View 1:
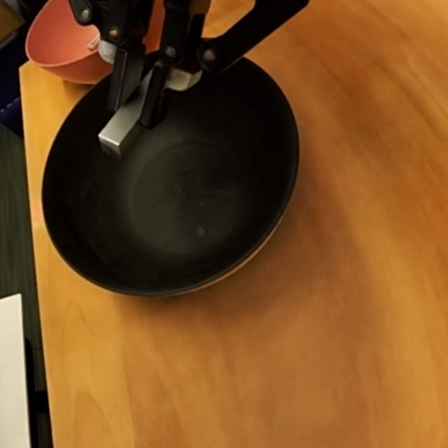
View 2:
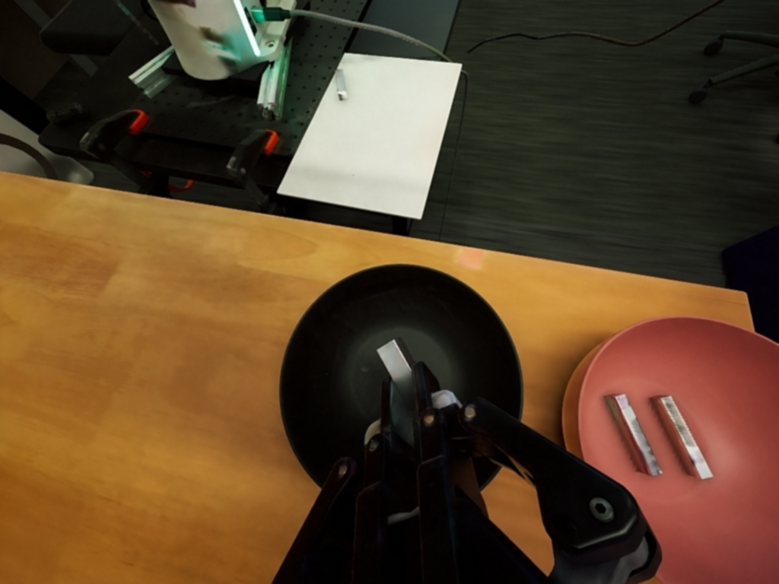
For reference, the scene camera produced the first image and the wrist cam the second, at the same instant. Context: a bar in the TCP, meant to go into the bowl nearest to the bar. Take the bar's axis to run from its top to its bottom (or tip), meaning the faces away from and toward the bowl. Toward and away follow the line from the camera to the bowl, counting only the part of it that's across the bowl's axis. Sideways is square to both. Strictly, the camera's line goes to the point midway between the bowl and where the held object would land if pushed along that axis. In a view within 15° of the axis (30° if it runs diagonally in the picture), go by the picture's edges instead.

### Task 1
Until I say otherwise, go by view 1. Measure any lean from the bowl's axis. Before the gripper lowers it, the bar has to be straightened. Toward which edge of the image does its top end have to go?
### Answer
Left
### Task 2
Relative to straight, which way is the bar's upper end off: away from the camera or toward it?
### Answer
Its upper end is off toward the camera.
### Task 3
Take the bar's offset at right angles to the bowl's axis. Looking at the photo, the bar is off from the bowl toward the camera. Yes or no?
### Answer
No
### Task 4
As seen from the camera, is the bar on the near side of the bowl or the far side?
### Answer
far
